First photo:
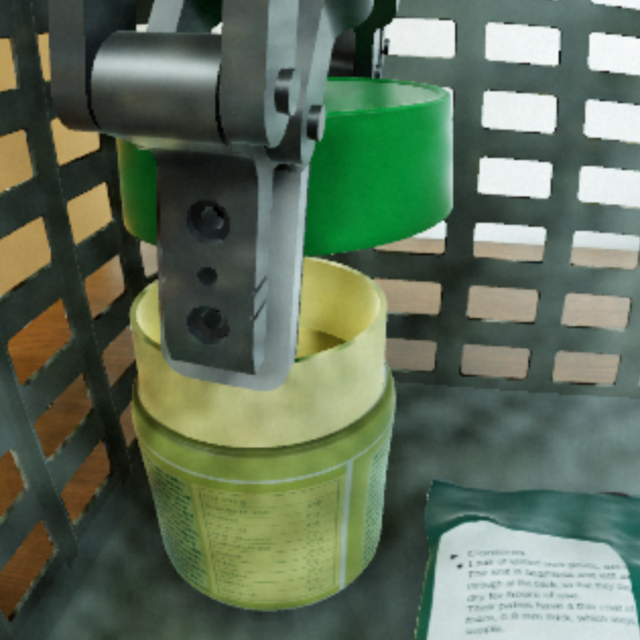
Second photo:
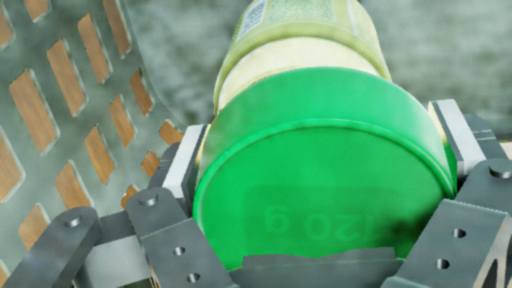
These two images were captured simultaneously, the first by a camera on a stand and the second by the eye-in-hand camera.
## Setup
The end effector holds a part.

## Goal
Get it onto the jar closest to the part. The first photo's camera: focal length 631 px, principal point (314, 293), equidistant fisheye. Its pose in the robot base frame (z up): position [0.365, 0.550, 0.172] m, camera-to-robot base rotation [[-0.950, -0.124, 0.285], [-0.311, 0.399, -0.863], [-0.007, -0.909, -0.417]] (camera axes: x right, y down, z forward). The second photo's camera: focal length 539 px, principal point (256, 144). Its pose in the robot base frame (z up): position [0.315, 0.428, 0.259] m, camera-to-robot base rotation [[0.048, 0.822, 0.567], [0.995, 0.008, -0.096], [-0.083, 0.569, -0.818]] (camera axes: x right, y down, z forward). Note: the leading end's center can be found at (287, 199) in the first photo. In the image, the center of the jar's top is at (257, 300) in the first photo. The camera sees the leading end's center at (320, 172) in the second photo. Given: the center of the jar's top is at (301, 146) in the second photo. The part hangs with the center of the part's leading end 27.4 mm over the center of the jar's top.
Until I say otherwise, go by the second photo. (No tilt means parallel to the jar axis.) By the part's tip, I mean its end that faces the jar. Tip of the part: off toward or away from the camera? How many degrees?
Toward, 2°
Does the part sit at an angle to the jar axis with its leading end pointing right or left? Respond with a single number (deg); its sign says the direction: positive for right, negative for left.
0
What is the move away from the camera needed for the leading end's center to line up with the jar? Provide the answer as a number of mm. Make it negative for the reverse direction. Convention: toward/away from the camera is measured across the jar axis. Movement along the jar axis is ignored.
10.4
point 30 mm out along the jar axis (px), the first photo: (252, 177)
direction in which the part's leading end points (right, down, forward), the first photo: [0.04, 0.91, 0.42]
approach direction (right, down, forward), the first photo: [0.01, 0.91, 0.42]
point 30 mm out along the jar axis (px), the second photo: (300, 205)
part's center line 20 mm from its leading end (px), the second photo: (321, 221)
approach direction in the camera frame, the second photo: [0.08, -0.57, 0.82]
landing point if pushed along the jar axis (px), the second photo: (318, 121)
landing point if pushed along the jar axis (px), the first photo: (290, 316)
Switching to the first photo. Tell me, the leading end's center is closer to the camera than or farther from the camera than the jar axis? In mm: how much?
closer, 9.2 mm
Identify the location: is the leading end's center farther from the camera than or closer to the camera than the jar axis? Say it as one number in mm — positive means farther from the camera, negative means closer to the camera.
-9.2
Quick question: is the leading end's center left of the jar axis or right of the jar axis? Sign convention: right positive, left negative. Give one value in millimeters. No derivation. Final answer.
7.5
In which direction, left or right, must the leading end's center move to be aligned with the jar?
left
